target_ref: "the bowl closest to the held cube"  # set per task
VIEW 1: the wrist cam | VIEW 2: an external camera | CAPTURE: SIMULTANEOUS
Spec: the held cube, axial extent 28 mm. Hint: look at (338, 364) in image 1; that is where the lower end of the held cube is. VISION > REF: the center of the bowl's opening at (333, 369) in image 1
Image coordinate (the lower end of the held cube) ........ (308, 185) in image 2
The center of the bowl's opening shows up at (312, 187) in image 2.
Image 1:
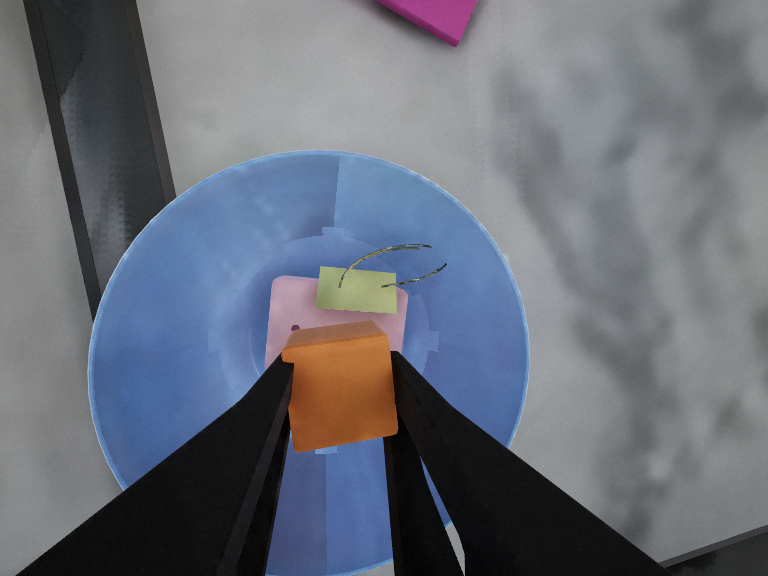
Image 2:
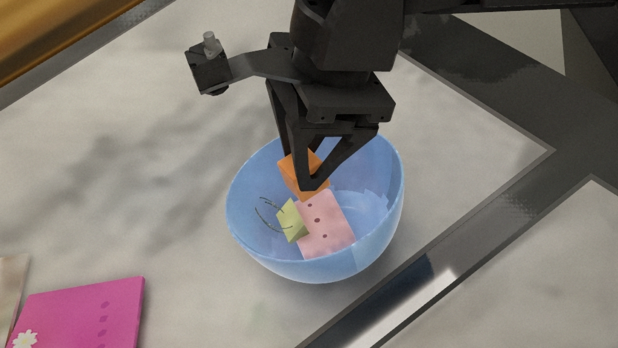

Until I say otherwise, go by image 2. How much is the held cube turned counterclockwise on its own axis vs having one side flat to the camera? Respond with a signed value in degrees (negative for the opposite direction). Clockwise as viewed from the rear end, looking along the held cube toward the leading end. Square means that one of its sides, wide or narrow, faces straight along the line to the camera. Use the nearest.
16

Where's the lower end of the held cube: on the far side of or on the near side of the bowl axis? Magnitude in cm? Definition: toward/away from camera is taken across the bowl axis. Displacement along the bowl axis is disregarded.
far side, 0.12 cm

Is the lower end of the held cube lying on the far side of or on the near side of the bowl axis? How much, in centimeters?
far side, 0.12 cm

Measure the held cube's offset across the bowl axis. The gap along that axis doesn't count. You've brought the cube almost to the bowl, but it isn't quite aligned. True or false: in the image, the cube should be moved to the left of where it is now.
False

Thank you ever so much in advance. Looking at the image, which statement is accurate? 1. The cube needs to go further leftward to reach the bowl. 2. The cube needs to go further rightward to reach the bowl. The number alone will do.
2

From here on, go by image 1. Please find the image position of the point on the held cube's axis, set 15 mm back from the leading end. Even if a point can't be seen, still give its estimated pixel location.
(339, 378)

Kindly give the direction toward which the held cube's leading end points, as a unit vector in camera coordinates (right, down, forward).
[-0.17, -0.05, 0.98]

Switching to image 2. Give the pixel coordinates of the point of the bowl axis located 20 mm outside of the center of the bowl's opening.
(305, 170)

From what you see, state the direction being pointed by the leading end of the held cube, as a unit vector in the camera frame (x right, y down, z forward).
[0.25, 0.67, 0.69]

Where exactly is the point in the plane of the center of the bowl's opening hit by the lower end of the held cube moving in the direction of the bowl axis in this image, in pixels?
(309, 187)

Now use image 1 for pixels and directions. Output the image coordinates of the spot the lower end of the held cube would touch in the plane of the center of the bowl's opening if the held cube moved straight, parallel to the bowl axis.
(337, 363)
